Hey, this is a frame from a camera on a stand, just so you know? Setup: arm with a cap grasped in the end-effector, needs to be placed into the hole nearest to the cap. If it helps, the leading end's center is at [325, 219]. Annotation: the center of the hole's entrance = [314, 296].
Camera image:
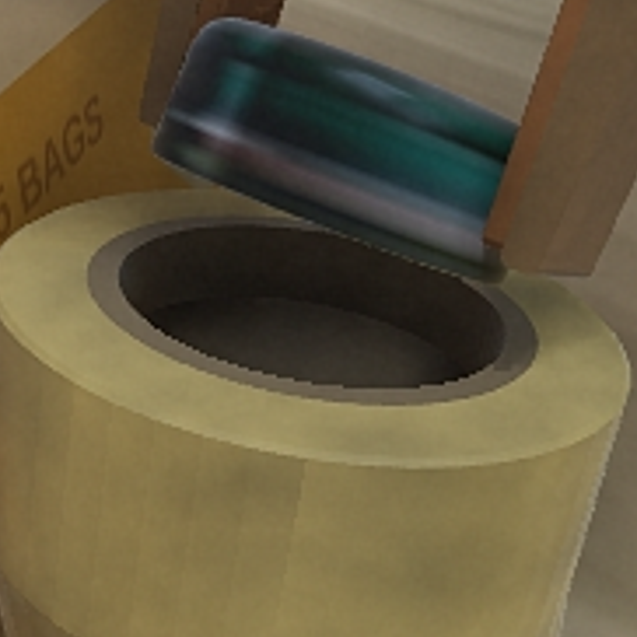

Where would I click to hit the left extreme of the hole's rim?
[122, 262]

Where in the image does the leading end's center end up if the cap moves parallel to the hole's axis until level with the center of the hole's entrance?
[312, 293]

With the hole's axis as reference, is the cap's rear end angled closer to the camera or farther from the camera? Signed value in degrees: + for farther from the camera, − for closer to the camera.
17

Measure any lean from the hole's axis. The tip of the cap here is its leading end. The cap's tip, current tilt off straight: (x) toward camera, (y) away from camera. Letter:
x

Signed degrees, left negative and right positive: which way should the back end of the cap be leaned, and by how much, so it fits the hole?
-11°

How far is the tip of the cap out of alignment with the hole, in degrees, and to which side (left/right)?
11 degrees, left

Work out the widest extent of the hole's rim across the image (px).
394

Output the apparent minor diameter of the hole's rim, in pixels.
150

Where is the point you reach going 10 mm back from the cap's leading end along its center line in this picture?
[358, 133]

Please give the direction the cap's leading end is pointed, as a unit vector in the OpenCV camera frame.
[-0.36, 0.92, 0.15]

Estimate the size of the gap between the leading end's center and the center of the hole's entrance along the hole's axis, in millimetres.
8.9
